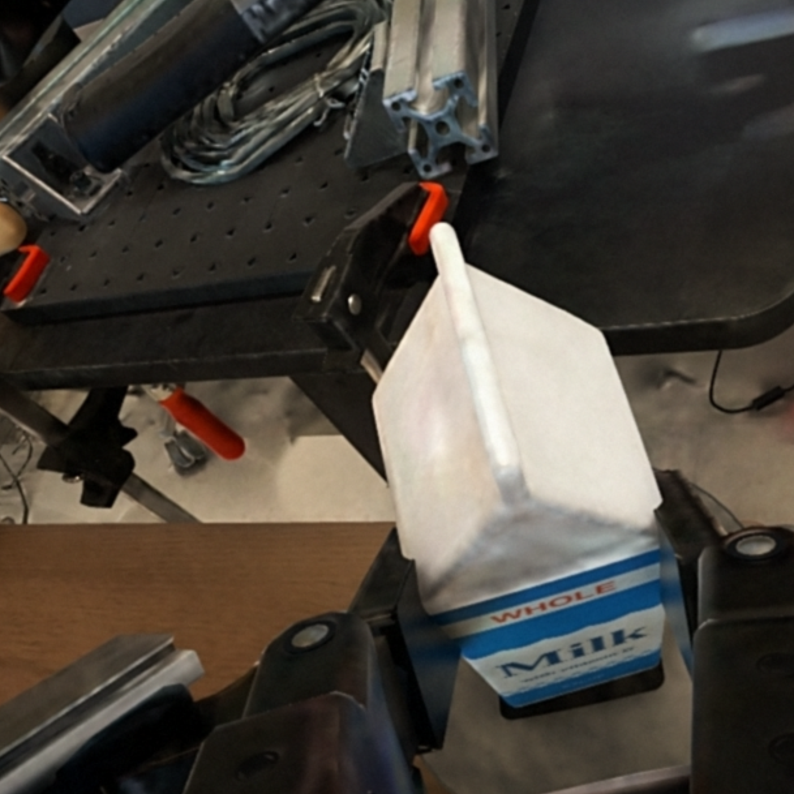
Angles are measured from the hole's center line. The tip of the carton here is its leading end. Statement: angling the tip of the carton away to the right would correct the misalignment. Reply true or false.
true

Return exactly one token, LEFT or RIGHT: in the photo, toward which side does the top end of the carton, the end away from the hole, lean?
RIGHT

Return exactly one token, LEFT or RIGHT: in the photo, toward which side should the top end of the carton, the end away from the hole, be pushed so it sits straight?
LEFT

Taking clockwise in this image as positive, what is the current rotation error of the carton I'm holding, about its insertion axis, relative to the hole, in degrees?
-7°

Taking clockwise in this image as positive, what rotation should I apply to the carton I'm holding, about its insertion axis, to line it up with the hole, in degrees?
+7°

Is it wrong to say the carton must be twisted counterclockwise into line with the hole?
Yes

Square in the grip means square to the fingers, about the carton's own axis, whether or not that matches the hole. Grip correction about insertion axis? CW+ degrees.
+5°

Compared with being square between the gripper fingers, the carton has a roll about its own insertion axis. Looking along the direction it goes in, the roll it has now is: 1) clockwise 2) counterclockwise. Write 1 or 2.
2

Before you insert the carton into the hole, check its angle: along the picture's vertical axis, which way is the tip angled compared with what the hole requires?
Up
